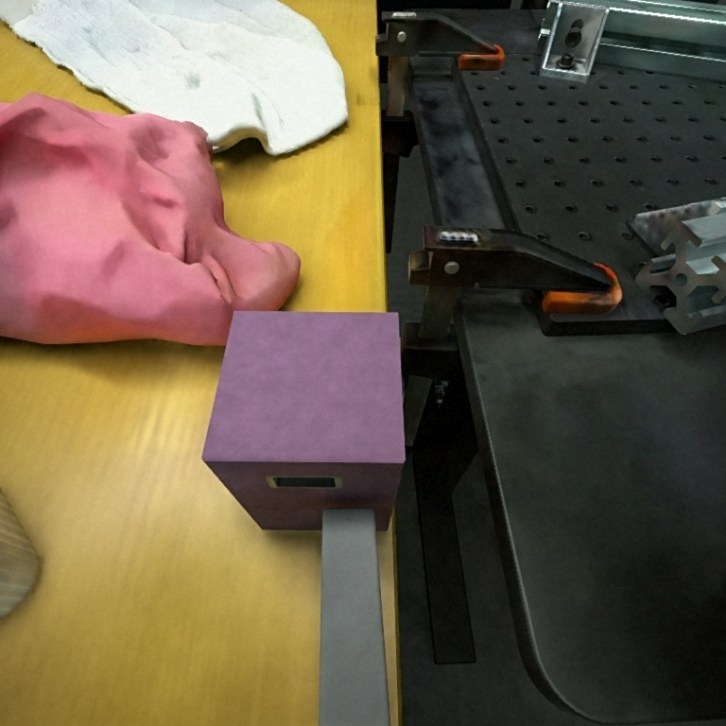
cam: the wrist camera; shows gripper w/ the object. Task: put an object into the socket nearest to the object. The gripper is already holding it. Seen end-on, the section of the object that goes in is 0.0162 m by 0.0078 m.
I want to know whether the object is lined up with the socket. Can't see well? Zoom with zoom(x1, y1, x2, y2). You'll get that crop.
zoom(190, 436, 480, 726)
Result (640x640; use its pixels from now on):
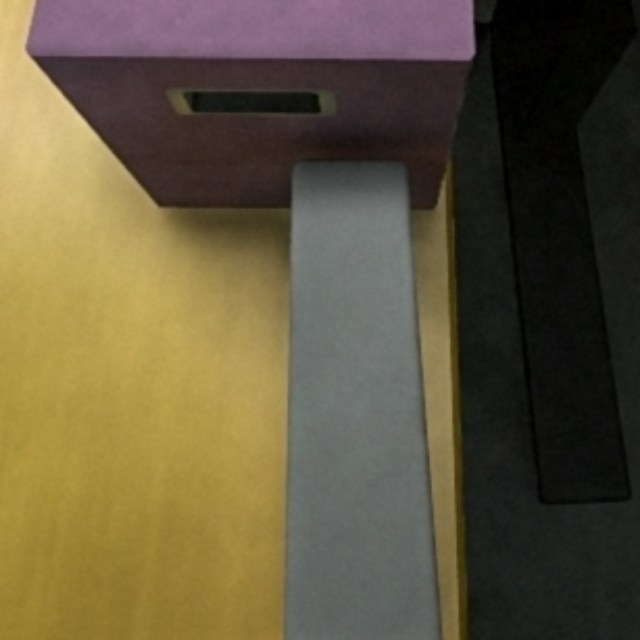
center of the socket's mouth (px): (253, 102)
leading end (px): (349, 168)
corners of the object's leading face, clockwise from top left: (292, 157), (402, 150), (403, 178), (298, 185)
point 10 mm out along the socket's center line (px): (246, 183)
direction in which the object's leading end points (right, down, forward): [-0.05, -0.65, 0.76]
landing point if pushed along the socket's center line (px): (349, 144)
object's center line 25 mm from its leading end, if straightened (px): (344, 366)
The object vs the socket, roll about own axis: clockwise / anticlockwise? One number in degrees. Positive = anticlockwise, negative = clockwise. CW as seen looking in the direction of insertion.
2.6
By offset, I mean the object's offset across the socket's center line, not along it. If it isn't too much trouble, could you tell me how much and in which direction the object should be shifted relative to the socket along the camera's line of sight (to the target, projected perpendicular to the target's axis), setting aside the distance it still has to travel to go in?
18.1 mm toward the camera
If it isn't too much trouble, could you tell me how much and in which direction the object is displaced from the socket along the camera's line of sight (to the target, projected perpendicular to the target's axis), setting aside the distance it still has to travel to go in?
18.1 mm away from the camera
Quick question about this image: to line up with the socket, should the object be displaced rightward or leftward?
It should be displaced leftward.
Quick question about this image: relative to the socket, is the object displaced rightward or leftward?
It's displaced rightward.
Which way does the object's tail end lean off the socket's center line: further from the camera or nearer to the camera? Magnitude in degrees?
16.4 degrees nearer
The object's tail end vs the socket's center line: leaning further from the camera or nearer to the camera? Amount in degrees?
16.4 degrees nearer
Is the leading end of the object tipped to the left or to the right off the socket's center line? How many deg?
1.7 degrees left
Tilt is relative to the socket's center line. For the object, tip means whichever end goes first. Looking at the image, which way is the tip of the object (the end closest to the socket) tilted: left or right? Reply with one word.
left
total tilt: 16.4 degrees
